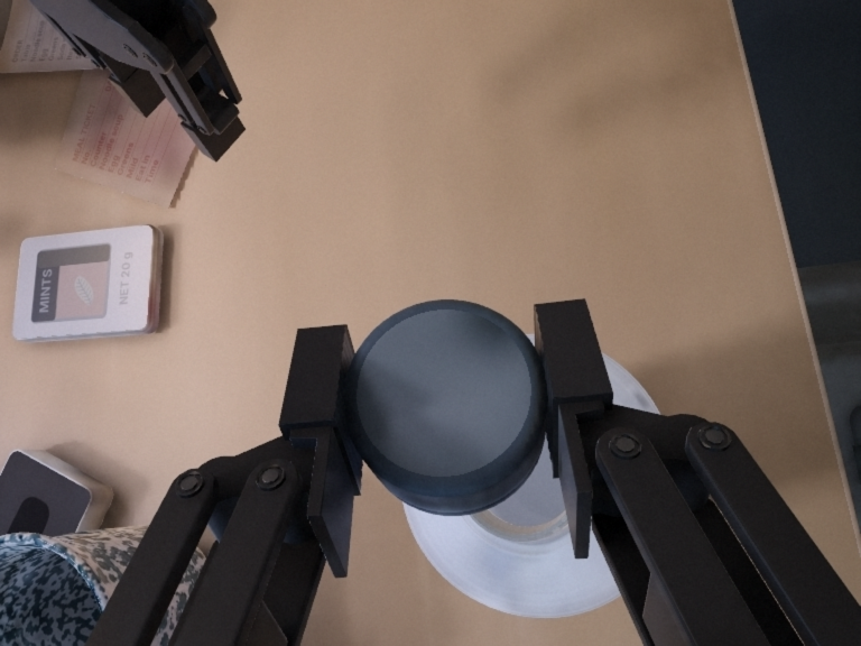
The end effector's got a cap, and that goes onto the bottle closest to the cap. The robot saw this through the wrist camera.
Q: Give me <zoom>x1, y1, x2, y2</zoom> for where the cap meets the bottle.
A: <zoom>320, 256, 710, 646</zoom>
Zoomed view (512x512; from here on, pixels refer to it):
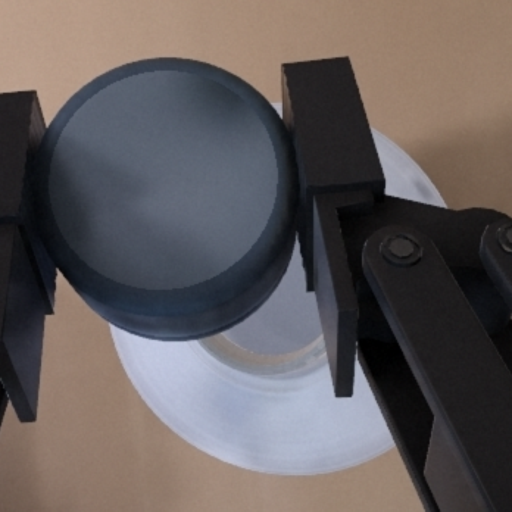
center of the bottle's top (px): [261, 285]
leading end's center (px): [175, 218]
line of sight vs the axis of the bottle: 5 degrees
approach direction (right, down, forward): [0.21, 0.19, 0.96]
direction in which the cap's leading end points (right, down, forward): [0.12, 0.41, 0.90]
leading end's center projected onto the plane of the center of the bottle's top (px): [196, 224]
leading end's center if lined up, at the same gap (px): [248, 289]
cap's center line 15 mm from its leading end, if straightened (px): [150, 212]

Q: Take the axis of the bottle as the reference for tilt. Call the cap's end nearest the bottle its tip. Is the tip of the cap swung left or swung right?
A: It's swung left.

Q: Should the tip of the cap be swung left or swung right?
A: It should be swung right.

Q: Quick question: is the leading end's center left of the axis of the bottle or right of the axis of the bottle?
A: left

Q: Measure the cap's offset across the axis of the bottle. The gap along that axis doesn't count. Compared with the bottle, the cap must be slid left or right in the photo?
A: Right

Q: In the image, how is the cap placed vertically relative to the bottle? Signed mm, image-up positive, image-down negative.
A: +8.7 mm

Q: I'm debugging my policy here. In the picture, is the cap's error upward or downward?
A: Upward

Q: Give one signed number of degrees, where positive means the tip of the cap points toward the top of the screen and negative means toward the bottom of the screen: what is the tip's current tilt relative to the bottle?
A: -13

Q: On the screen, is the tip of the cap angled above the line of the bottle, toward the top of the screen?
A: No
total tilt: 14 degrees
